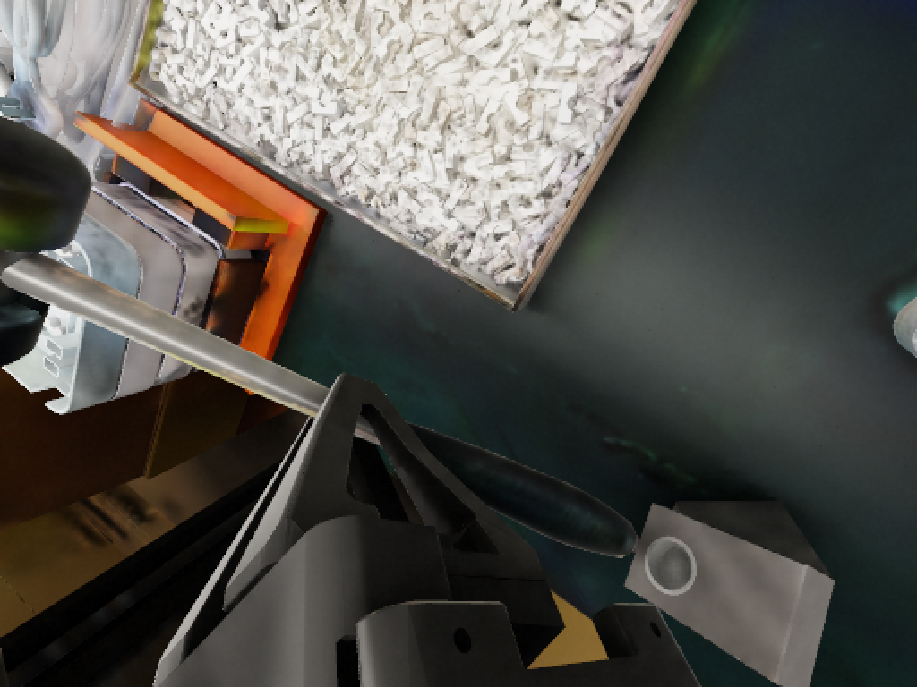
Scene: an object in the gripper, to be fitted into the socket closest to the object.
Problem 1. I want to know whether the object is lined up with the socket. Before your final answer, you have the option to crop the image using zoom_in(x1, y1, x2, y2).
zoom_in(530, 420, 740, 630)
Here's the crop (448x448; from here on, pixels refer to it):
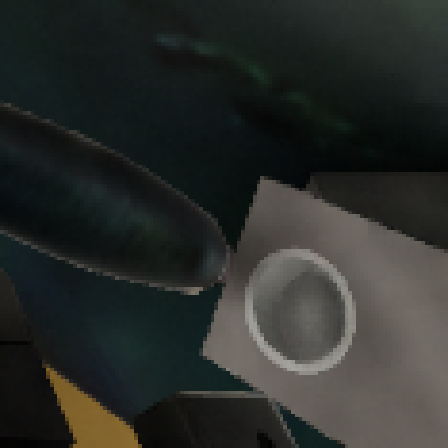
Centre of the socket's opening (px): (297, 308)
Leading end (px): (218, 262)
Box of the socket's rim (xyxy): [252, 257, 346, 363]
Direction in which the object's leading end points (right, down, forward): [0.77, 0.47, 0.43]
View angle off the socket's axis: 30°
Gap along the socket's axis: 10.6 mm
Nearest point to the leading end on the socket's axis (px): (270, 297)
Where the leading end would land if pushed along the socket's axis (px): (245, 274)
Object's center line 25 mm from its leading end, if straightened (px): (149, 232)

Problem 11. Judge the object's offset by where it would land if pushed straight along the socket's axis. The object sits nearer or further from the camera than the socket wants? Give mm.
Further, 13.5 mm.

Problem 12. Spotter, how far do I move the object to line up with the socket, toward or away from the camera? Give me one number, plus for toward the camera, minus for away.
+13.5 mm

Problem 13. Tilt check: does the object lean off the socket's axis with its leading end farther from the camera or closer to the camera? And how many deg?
1° closer
